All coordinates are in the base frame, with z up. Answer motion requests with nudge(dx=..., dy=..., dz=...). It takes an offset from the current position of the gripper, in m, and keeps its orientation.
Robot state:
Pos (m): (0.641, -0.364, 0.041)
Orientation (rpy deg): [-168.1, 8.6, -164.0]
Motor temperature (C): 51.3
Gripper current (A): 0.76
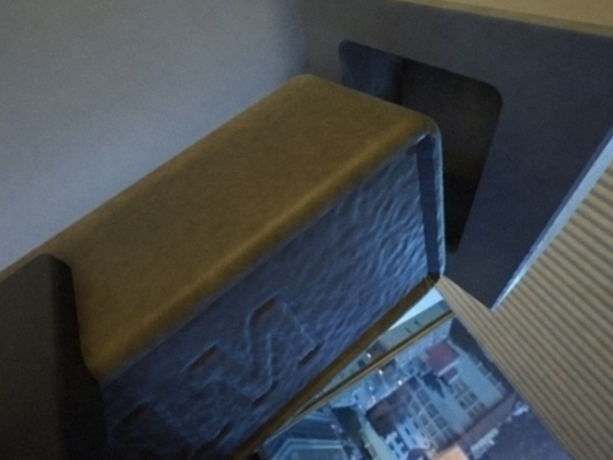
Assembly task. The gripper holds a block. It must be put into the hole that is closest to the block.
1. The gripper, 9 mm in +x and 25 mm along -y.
nudge(dx=0.009, dy=-0.025, dz=0.000)
